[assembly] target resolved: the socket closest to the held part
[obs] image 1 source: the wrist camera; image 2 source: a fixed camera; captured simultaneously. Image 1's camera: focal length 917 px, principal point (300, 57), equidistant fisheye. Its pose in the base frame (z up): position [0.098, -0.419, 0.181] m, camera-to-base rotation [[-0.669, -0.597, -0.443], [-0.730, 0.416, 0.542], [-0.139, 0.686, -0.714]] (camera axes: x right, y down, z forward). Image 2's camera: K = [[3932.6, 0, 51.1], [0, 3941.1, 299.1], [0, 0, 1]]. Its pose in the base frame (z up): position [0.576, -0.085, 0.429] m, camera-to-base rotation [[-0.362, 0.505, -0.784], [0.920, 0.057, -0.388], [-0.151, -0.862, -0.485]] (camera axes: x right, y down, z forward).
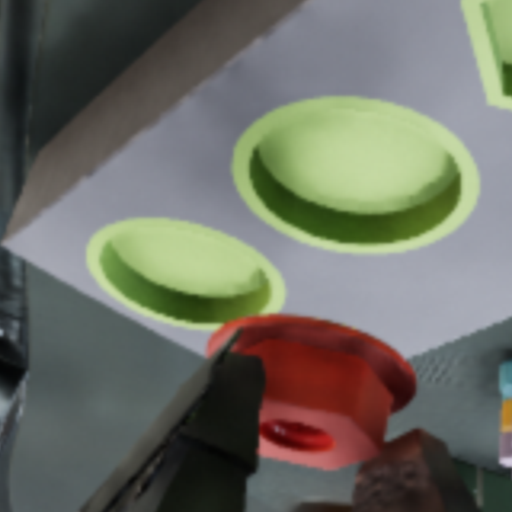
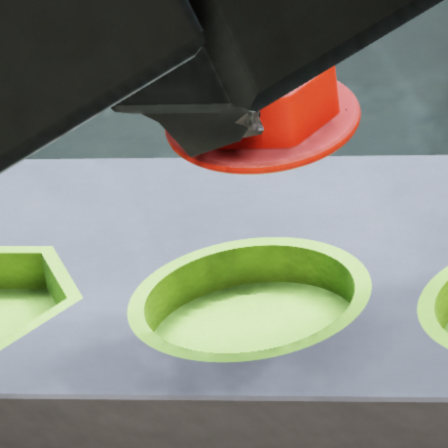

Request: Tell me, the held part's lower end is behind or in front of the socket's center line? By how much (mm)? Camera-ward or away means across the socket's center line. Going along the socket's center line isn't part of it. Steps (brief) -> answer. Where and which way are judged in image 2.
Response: Image 2: leading end at (263, 126), socket at (249, 298)
Image 1: leading end at (311, 365), socket at (354, 183)
Let g be the gap along the axis, d the offset away from image 2's camera, and s the offset to the right in image 2
s ≈ 6.9 mm
In image 2 it looks 29.5 mm out along the axis: 0.87 g + 0.49 d = 29.5
In image 1 it looks -2.9 mm across the axis (right is positive): 0.92 d - 0.39 s = -2.9
Solving: g = 34.0 mm, d = -0.2 mm
=> in front, 0.2 mm
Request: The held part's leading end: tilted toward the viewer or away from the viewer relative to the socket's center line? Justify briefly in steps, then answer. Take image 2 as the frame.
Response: If it were straight, the held part would be seen about 63° from end-on
It's seen about 60° from end-on
Its tail end leans 63 - 60 = 3° toward the viewer, so its leading end points away from the viewer
=> away
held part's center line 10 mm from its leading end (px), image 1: (299, 420)
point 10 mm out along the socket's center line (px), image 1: (348, 228)
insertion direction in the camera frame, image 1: [0.14, -0.69, 0.71]
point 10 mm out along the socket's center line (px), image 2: (241, 250)
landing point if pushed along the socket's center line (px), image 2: (286, 293)
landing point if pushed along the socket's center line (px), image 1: (336, 202)
